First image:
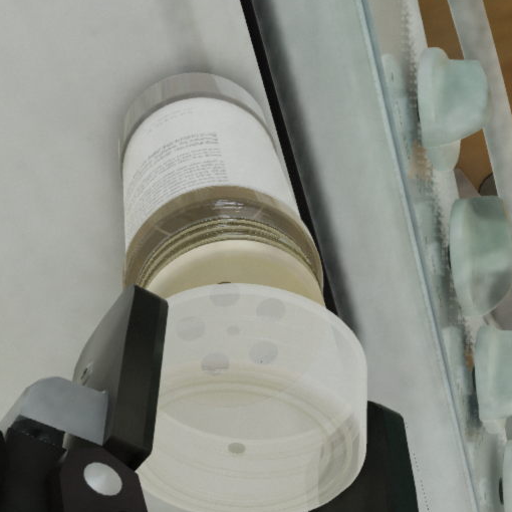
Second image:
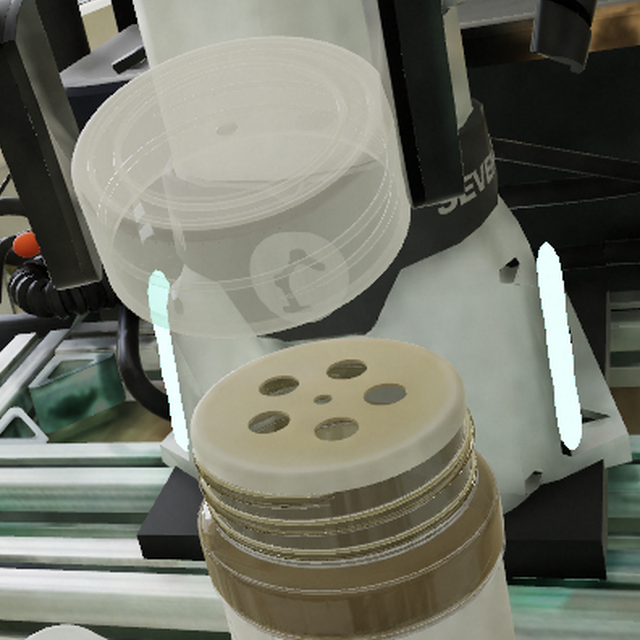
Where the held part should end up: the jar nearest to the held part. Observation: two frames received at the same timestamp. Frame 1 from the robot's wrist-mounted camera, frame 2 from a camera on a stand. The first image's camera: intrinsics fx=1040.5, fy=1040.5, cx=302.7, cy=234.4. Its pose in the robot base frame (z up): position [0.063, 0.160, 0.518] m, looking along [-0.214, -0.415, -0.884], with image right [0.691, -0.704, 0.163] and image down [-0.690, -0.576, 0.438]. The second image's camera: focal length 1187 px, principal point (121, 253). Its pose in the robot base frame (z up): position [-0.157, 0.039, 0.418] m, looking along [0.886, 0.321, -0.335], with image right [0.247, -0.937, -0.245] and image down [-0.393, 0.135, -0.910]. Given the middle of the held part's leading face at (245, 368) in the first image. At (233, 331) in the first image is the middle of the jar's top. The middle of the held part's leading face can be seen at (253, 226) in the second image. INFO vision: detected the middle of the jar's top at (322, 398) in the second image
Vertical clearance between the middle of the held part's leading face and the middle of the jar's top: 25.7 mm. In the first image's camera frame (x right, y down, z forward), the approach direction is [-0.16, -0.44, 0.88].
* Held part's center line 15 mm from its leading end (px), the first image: (238, 436)
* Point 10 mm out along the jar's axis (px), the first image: (238, 357)
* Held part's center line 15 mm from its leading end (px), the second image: (230, 143)
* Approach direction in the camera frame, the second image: [0.25, 0.91, 0.34]
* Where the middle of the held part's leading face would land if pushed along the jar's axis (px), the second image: (288, 383)
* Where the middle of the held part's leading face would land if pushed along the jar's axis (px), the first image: (231, 298)

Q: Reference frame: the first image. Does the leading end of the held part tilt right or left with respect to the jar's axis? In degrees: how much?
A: Right, 14°

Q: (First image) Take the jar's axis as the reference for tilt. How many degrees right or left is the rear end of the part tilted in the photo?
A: 14° left.

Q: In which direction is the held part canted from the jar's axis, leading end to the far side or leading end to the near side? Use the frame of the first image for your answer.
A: Near side

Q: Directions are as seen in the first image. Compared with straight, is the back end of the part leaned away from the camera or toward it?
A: Away from the camera

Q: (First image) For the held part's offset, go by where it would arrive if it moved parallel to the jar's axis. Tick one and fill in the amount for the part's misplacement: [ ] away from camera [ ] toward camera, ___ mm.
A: Toward camera, 7.7 mm

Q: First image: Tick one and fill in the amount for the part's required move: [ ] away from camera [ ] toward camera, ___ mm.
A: Away from camera, 7.7 mm
